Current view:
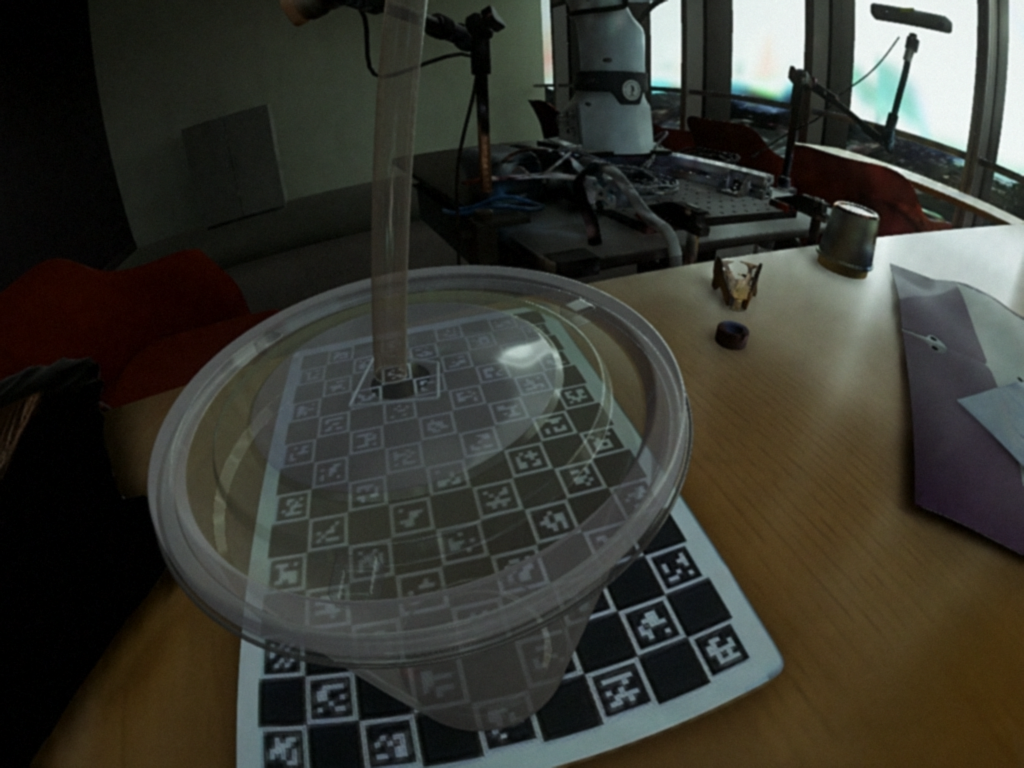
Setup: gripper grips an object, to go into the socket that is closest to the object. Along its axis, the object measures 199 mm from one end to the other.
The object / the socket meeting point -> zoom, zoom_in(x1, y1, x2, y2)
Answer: zoom_in(280, 230, 530, 480)
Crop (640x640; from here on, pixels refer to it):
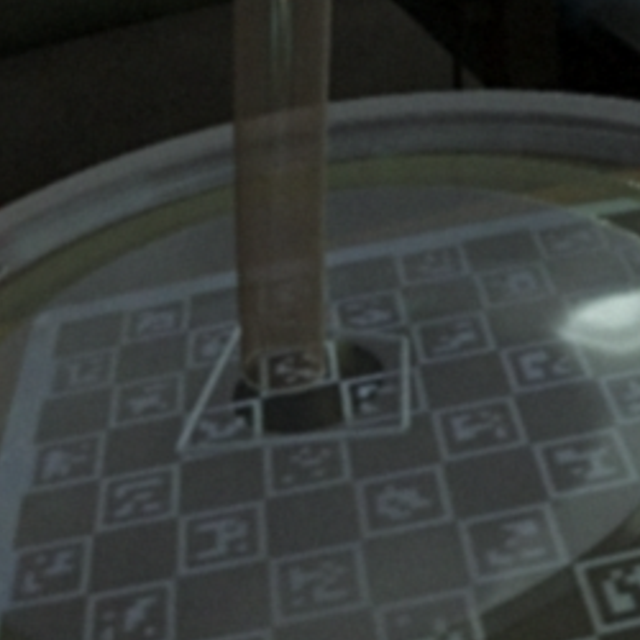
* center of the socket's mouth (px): (284,378)
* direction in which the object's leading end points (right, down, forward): [-0.12, 0.83, 0.55]
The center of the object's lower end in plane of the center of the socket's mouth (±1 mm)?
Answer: yes
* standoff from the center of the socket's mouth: 1 mm
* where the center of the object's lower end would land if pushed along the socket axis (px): (284,379)
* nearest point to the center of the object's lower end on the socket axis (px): (282,369)
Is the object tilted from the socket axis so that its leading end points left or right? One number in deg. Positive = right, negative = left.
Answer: -10
